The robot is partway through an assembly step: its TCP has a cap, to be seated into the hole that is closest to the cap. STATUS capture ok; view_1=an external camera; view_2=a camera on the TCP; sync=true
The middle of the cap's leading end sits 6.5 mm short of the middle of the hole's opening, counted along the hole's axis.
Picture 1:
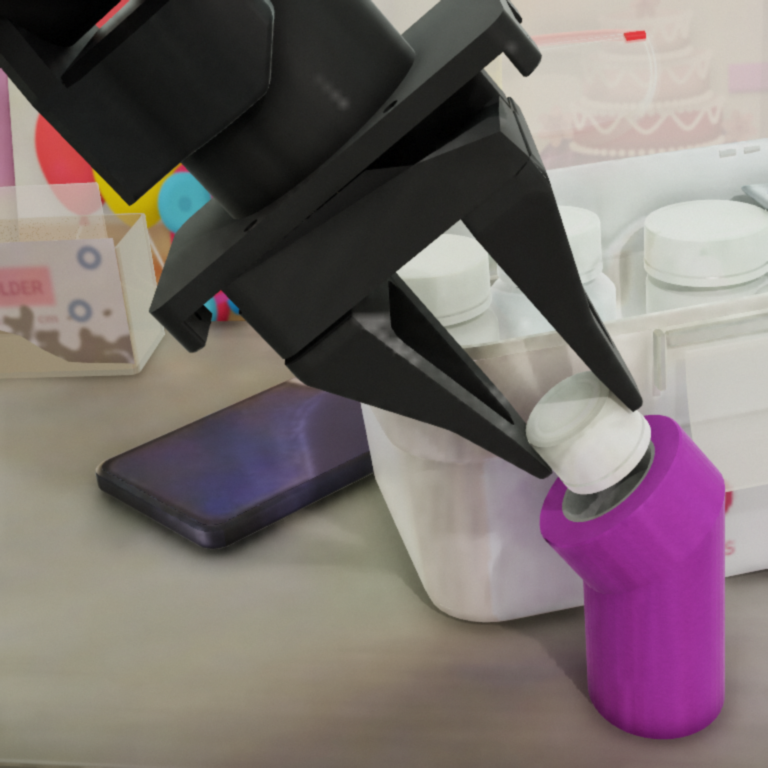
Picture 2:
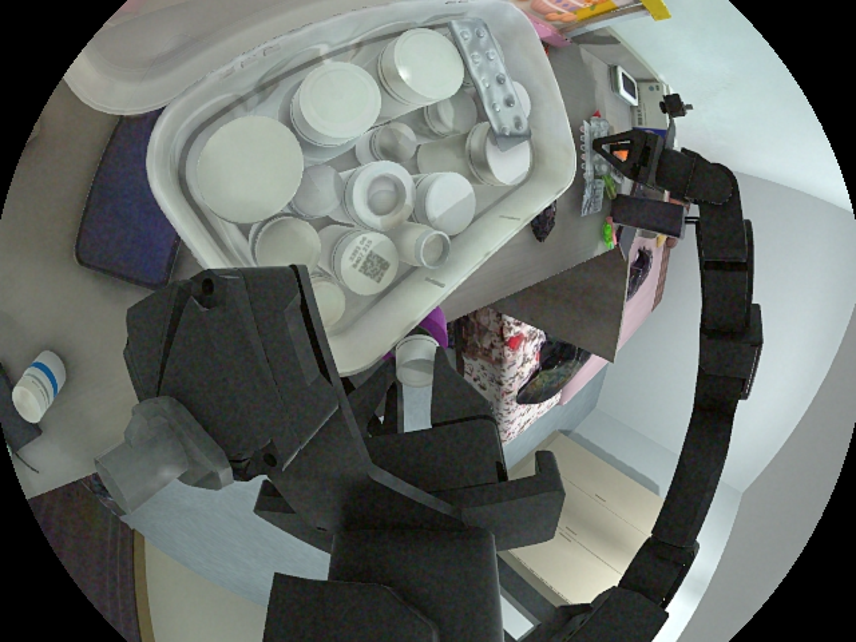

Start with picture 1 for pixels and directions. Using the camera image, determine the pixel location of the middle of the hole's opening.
[607, 478]
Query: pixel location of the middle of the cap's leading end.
[606, 453]
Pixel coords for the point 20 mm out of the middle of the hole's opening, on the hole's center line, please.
[559, 425]
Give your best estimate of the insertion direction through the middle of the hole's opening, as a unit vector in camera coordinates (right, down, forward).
[0.65, 0.68, 0.33]
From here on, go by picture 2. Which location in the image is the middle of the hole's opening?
[410, 343]
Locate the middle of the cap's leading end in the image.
[417, 350]
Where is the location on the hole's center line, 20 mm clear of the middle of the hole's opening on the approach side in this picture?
[409, 366]
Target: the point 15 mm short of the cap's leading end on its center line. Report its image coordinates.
[419, 370]
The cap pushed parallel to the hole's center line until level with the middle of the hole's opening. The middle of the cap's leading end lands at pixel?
[418, 343]
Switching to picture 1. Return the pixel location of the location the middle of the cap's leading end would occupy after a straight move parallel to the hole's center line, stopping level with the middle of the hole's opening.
[622, 470]
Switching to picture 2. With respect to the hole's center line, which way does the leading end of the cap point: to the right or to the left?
Left
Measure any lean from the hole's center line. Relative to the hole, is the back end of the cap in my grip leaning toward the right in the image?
Yes
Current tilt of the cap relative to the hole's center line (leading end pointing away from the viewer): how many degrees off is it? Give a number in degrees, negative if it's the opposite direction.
-5
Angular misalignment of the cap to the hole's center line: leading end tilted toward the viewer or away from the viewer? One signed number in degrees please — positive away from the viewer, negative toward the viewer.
-5
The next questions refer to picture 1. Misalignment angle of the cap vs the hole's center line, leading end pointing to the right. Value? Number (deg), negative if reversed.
-1
